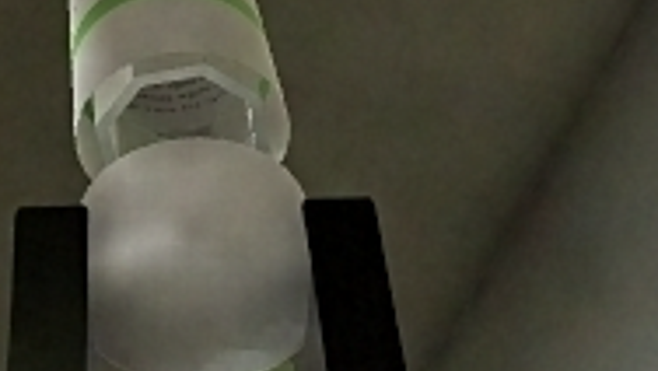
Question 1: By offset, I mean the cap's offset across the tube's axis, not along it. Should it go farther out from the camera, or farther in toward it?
Farther in toward the camera, 4.4 mm.

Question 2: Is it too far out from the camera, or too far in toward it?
Too far out from the camera, 4.4 mm.

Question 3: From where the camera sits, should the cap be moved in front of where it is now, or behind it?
in front
